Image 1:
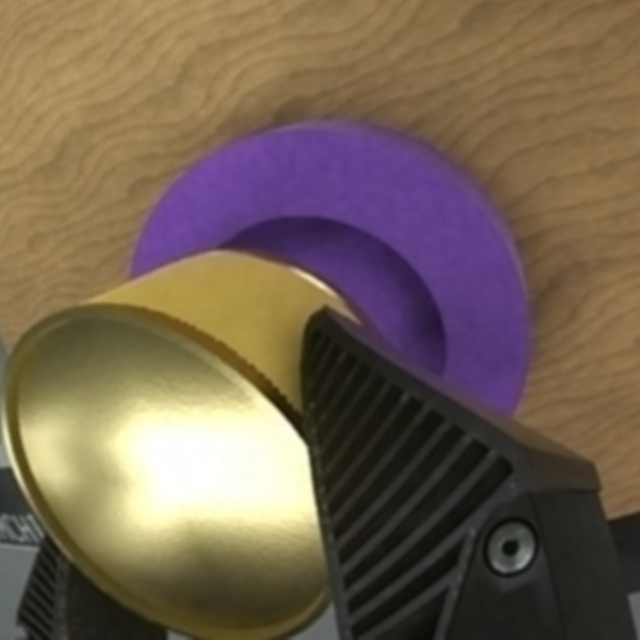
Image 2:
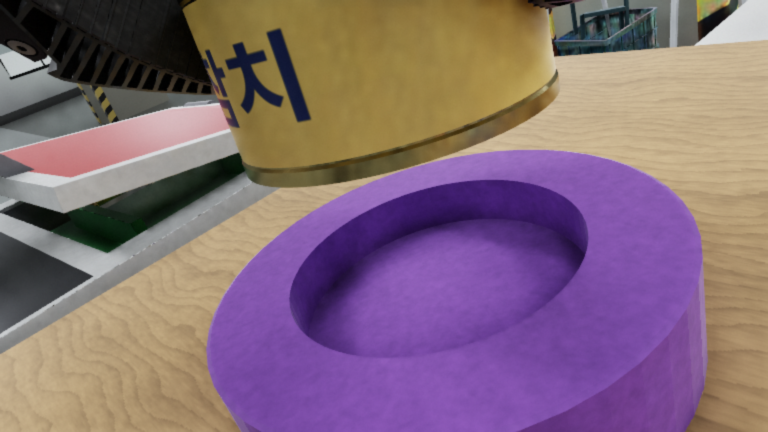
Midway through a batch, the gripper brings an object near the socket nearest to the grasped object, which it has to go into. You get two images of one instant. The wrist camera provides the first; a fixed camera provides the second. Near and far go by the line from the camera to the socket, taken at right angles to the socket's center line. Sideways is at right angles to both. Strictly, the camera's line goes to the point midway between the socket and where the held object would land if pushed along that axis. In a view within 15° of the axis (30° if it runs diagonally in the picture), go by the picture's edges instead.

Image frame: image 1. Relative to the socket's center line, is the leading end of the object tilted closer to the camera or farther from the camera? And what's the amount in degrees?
0°
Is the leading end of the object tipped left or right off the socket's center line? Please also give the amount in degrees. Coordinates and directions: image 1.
Right, 4°
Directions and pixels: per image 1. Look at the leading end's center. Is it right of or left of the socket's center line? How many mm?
Left, 3.7 mm
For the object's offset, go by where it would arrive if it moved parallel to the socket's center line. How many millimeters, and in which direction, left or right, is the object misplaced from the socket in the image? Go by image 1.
3.7 mm, left
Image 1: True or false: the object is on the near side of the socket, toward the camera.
True
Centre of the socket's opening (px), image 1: (307, 350)
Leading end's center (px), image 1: (247, 404)
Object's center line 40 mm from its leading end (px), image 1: (140, 503)
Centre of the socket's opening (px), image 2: (430, 250)
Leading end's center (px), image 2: (397, 121)
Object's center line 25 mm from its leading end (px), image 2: (367, 13)
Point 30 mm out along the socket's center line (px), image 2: (397, 145)
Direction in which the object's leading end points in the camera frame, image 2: [0.27, 0.89, 0.37]
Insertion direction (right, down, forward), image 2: [0.29, 0.85, 0.43]
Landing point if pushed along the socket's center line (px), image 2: (434, 242)
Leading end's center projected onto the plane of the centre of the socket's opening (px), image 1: (298, 341)
